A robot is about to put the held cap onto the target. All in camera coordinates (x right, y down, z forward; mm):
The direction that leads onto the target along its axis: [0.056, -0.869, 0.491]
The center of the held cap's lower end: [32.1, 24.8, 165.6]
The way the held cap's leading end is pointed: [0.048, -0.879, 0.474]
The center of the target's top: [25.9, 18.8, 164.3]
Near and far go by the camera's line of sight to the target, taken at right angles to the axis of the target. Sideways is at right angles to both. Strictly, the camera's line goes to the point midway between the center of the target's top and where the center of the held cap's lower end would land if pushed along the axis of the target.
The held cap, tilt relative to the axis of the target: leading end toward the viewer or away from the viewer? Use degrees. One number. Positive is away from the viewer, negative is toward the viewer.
-1

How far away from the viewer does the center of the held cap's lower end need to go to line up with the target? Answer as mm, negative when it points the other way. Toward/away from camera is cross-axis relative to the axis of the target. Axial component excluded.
-5

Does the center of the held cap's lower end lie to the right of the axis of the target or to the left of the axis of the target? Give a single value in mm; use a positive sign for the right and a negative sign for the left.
6
